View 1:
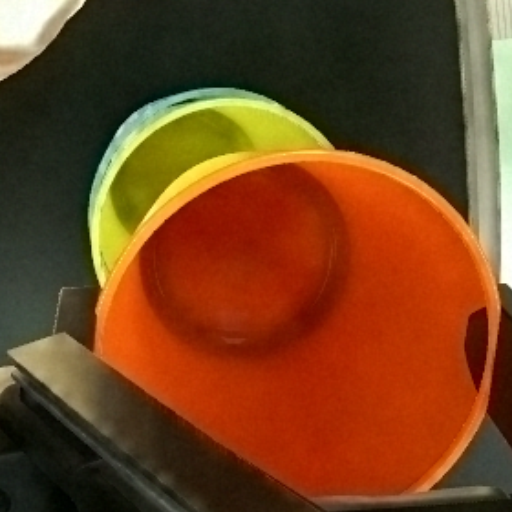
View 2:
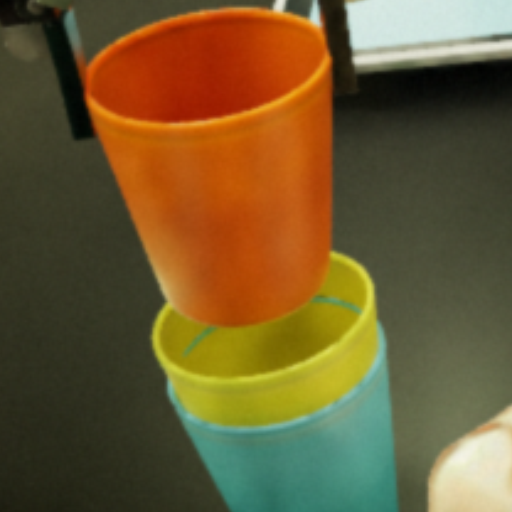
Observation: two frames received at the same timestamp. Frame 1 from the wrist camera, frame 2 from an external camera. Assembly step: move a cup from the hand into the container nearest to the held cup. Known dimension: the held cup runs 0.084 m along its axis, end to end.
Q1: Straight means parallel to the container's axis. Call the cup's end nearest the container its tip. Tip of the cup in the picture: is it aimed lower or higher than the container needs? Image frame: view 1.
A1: lower
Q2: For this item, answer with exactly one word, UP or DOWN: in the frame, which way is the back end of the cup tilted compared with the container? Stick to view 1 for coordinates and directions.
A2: UP
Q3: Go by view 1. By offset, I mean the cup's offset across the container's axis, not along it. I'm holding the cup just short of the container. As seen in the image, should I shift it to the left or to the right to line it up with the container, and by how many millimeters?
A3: To the left, 2.1 mm
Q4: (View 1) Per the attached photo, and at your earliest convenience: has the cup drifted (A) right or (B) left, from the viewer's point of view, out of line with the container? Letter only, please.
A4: A
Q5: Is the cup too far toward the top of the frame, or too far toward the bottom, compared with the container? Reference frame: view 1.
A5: Too far toward the bottom
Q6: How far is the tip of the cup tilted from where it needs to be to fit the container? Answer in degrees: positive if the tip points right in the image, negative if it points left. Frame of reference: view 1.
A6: +5°
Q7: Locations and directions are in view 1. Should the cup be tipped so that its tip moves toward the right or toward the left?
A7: Its tip should move toward the left.
